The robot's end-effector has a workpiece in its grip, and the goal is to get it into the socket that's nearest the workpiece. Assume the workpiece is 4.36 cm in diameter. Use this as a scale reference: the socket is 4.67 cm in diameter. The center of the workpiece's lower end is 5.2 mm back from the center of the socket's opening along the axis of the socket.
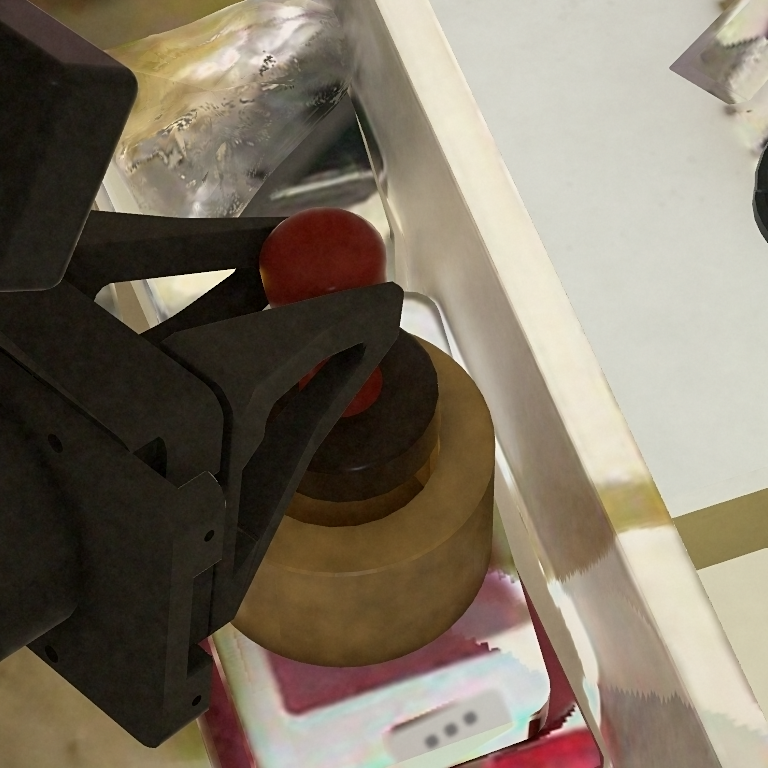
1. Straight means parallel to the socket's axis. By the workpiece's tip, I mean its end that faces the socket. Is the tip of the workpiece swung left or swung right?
It's swung right.

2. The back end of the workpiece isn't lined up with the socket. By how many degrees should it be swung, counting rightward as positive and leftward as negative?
+3°

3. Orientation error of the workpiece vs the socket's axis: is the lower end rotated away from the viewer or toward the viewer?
away

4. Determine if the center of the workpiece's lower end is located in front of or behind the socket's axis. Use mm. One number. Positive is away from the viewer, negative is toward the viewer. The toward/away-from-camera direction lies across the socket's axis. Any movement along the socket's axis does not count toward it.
1.7

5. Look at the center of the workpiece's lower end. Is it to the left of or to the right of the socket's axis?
right

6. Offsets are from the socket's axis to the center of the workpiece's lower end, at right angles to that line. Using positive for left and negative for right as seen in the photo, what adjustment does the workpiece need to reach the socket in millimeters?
+2.0 mm
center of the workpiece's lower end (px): (346, 423)
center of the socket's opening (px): (339, 442)
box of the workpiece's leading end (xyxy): [252, 344, 441, 504]
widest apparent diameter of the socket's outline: 202 px
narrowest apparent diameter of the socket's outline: 165 px
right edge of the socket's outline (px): (440, 437)
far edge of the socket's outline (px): (335, 361)
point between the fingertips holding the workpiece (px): (349, 274)
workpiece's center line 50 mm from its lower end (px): (328, 297)
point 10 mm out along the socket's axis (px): (337, 417)
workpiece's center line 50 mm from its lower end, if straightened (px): (339, 288)
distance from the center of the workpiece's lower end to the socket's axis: 2.6 mm
